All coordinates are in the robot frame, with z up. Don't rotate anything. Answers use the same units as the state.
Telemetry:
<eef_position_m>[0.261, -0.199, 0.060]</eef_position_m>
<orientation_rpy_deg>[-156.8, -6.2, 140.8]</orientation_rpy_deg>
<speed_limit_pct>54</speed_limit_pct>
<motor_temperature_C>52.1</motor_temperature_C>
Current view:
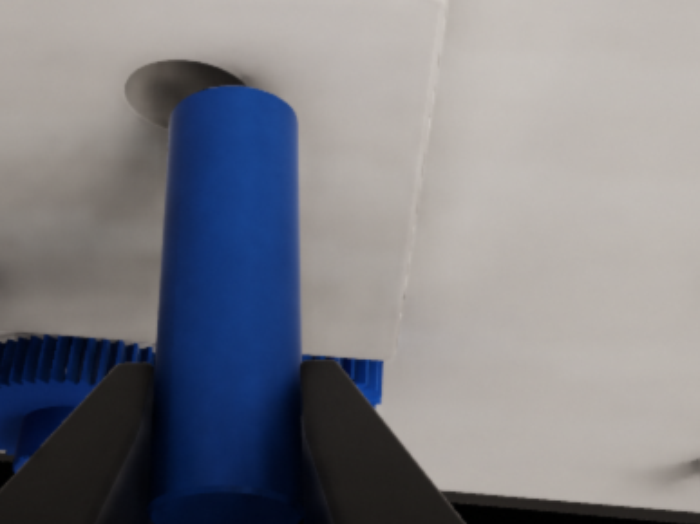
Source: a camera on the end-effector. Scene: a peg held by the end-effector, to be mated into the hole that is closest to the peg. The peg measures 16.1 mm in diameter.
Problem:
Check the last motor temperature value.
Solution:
52.1 C
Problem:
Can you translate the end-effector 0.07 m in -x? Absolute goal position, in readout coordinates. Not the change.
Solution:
[0.191, -0.199, 0.060]
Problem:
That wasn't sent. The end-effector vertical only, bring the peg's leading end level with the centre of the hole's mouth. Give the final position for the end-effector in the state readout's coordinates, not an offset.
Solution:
[0.261, -0.199, 0.055]
